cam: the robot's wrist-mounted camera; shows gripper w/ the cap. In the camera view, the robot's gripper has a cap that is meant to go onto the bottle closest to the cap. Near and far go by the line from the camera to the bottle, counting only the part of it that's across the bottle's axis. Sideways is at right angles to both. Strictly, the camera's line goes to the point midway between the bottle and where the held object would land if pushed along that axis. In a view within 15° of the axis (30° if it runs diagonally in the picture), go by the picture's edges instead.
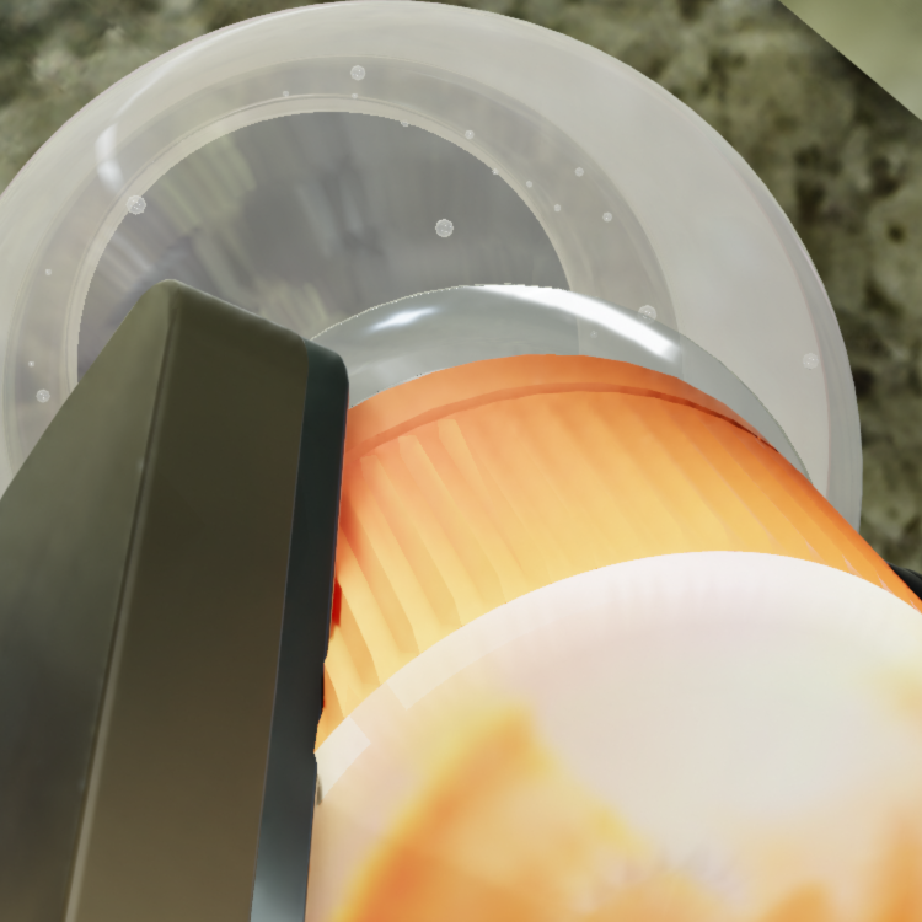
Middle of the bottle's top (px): (503, 641)
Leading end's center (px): (509, 686)
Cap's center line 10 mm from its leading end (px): (587, 829)
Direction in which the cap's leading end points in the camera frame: [-0.32, -0.35, 0.88]
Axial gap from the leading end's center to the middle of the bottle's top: 8.5 mm
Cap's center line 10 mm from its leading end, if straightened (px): (549, 759)
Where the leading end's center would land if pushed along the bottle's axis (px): (482, 638)
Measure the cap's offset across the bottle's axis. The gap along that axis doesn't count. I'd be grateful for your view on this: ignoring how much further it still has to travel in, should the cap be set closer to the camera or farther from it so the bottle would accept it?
farther
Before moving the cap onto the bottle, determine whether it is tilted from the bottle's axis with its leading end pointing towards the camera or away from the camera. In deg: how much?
19° towards
